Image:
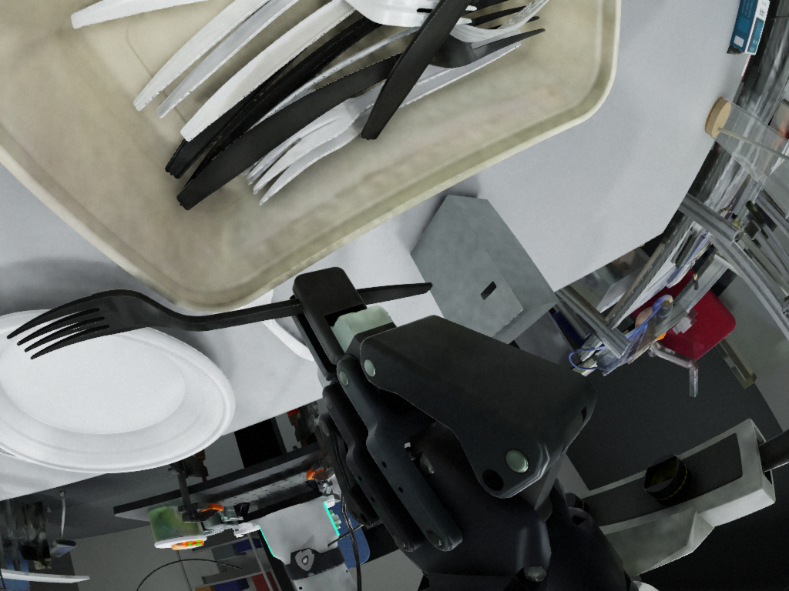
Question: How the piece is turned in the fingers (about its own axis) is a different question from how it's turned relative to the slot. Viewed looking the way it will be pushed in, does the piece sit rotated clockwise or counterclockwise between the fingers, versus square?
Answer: clockwise
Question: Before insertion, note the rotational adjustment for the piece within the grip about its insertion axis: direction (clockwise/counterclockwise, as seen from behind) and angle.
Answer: Counterclockwise, 8°
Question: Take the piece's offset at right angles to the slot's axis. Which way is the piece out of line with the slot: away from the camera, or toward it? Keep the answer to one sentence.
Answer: It is out of line away from the camera.
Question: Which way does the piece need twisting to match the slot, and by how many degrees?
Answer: Counterclockwise, 6°
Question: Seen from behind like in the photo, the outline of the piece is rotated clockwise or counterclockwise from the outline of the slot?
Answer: clockwise
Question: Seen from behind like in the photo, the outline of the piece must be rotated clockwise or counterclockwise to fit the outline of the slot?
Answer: counterclockwise
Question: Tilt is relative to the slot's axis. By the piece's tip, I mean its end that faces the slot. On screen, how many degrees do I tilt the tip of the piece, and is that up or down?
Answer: 2°, down
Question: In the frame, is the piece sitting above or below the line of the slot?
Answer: Above
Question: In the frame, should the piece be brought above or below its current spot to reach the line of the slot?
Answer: Below
